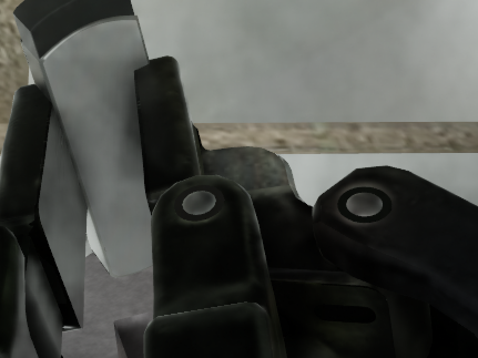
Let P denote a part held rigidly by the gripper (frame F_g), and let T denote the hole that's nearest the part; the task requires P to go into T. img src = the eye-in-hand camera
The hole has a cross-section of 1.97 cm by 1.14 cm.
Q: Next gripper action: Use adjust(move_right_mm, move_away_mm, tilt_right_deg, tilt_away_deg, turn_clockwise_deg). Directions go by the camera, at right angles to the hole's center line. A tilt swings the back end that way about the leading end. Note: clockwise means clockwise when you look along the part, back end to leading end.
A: adjust(-1.5, 4.4, -1, -1, 20)
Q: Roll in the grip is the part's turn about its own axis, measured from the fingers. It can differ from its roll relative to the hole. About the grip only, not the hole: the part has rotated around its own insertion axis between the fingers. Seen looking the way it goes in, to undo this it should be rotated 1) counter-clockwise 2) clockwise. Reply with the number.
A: 2
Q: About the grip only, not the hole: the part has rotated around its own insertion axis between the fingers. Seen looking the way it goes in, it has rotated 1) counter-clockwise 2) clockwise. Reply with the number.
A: 1
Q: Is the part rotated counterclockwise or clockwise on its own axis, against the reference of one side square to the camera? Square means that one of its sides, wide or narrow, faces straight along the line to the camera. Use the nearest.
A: Counterclockwise
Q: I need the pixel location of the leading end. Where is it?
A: [145, 250]
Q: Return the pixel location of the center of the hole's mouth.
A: [163, 330]
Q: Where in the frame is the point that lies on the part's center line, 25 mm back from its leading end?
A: [113, 144]
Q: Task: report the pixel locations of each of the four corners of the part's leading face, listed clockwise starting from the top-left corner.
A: [99, 256], [170, 219], [193, 245], [120, 284]
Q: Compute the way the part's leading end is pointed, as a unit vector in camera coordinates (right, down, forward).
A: [0.24, 0.84, 0.50]
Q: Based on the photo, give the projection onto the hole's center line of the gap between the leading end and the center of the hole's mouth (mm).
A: 26
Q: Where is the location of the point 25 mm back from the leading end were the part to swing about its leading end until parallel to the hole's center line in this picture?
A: [111, 145]
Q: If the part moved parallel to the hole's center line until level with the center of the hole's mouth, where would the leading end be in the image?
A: [176, 344]
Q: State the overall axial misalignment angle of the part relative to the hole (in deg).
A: 1
